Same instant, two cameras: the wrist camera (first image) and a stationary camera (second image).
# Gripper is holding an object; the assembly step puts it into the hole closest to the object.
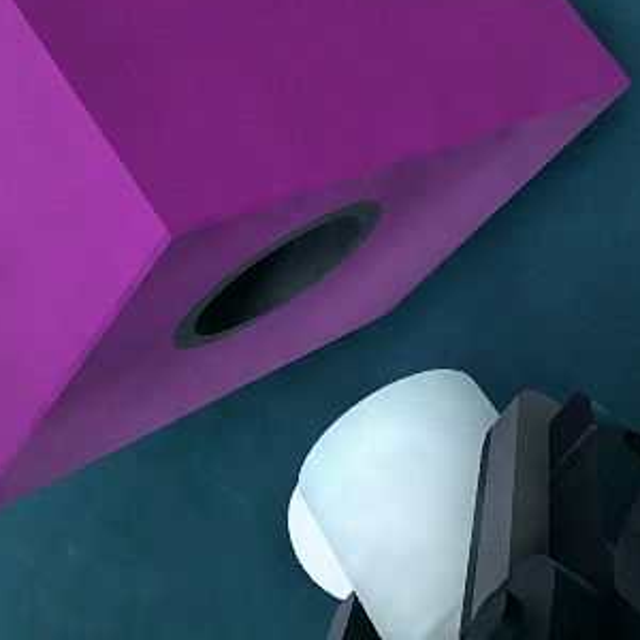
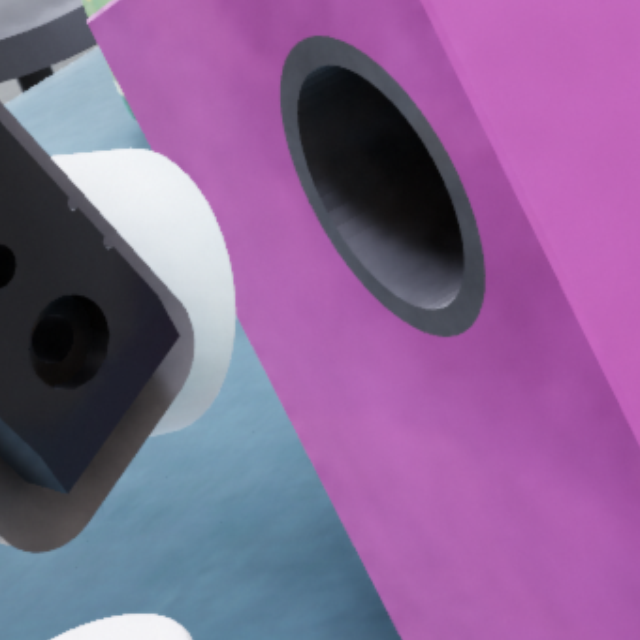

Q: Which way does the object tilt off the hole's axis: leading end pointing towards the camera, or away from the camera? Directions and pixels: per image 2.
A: away

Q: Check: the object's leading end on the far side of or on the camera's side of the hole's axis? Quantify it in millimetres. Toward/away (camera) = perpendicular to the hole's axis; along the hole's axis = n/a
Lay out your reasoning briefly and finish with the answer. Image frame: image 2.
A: Image 2: leading end at (146, 290), hole at (377, 189)
Image 1: leading end at (390, 440), hole at (281, 276)
Let g be the gap along the axis, d the offset away from image 2's camera, and s the offset downward in image 2
s ≈ -2.0 mm
In image 2 it looks 22.0 mm out along the axis: 0.9 g + 0.43 d = 22.0
In image 1 it looks -0.4 mm across the axis (right is positive): -0.61 d + 0.79 s = -0.4
Solving: g = 25.4 mm, d = -1.9 mm
=> camera's side, 1.9 mm

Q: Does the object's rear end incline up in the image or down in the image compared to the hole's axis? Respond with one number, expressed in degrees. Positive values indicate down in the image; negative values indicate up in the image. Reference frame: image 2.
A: -15

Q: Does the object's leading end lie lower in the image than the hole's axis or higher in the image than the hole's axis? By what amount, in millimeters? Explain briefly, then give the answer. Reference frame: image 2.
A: Leading end at (146, 290), hole at (377, 189)
Gap along the axis ≈ 25.4 mm
Pushed straight in, it lands at (375, 166)
Its miss has a component of 21.0 px up in the image
Scale that way ≈ 10.53 px/mm
Offset = 21.0 / 10.53 = 2.0 mm
=> higher, 2.0 mm
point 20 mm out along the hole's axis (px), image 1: (369, 404)
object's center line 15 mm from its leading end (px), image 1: (455, 540)
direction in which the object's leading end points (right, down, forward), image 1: [-0.51, -0.65, 0.56]
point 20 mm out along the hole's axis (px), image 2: (202, 285)
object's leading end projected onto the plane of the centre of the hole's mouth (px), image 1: (275, 274)

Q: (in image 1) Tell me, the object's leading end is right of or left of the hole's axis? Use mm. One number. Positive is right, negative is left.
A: -0.4
